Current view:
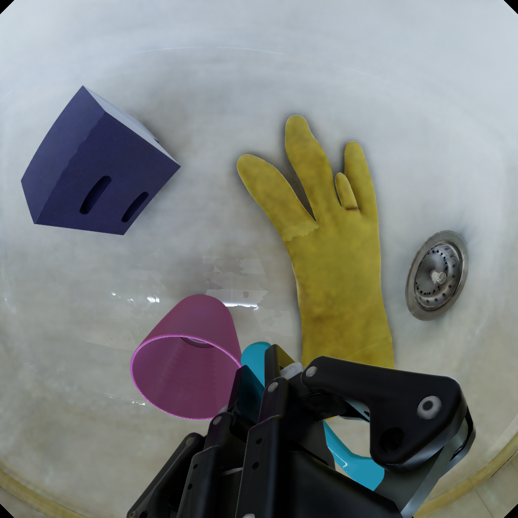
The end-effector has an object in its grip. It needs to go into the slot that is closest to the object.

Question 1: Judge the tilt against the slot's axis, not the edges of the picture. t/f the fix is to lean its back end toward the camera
false
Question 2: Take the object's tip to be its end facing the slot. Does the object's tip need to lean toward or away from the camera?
It needs to lean toward the camera.
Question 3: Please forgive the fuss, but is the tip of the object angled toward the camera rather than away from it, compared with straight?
No
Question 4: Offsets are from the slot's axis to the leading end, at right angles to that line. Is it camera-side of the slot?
No.
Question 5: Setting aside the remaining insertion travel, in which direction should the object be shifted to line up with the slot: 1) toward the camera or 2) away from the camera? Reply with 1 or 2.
1
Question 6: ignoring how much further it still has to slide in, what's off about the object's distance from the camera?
it's too far
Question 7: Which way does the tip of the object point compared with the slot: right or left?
Right
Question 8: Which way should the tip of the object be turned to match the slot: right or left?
Left
